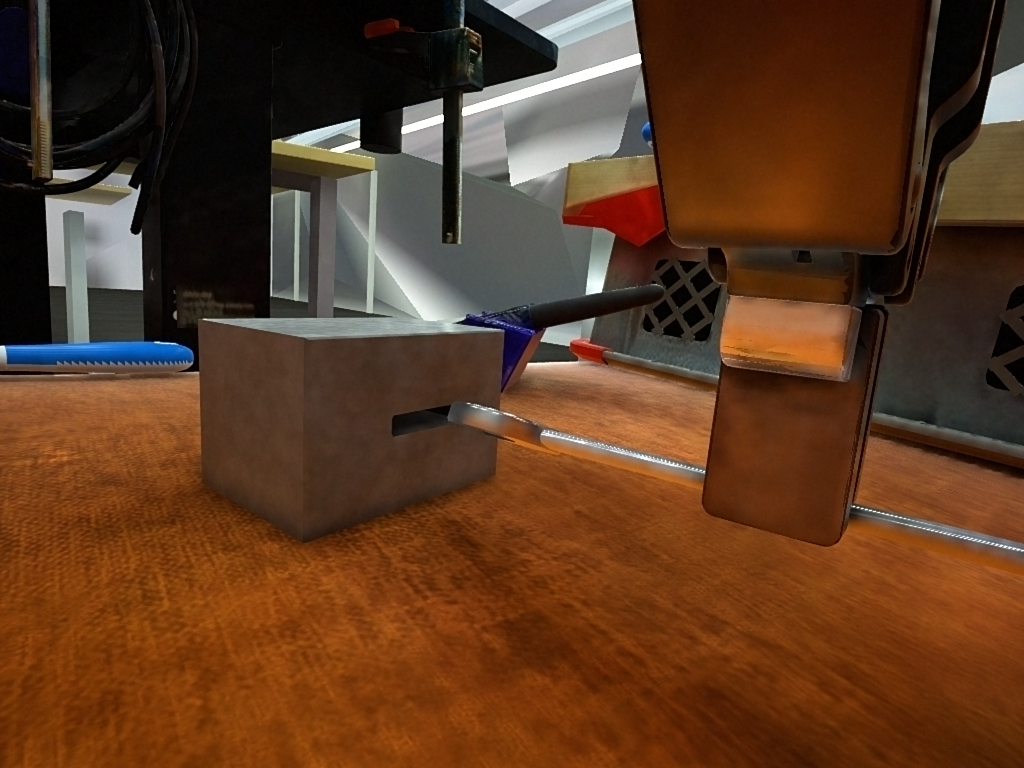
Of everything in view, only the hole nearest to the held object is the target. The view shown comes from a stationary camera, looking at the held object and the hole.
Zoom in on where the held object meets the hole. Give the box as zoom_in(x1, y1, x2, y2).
zoom_in(310, 40, 860, 590)
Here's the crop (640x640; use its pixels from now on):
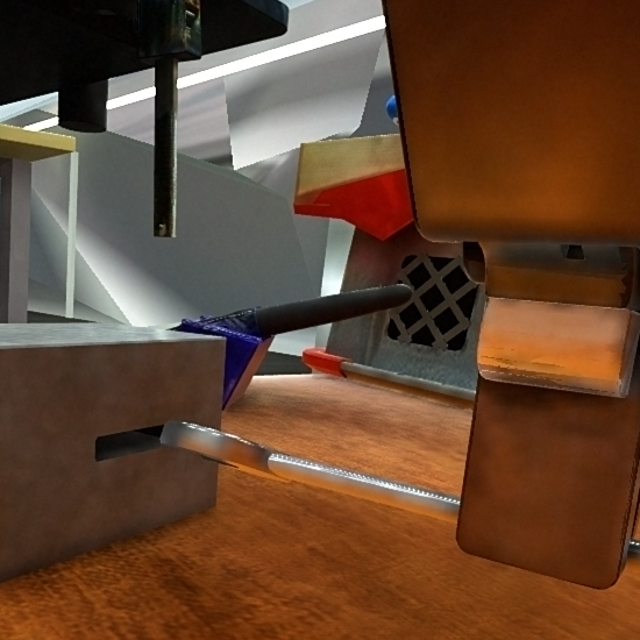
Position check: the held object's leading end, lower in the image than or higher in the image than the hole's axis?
Higher
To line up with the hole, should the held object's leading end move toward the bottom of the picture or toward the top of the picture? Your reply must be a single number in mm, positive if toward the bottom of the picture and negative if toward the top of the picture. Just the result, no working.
2
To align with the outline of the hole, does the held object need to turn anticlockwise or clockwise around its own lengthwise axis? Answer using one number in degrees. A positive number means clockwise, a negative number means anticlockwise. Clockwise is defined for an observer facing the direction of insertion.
-22
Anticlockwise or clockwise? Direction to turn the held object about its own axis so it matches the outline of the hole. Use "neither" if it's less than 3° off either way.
Anticlockwise
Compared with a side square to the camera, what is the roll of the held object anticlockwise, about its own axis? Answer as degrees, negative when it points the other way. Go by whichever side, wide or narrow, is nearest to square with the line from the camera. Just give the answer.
-4
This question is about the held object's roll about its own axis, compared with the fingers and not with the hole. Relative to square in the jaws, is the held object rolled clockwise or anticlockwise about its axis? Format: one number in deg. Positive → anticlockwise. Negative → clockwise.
-21
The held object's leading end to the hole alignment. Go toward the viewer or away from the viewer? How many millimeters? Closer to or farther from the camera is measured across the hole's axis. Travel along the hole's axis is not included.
Away, 3 mm
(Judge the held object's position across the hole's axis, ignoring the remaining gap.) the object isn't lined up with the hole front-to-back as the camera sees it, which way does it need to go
back, away from the camera
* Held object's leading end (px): (181,439)
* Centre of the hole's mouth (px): (142,440)
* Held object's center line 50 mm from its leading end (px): (393,493)
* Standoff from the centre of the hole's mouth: 14 mm
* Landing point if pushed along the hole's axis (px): (135,428)
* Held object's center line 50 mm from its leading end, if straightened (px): (394,491)
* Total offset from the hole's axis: 4 mm
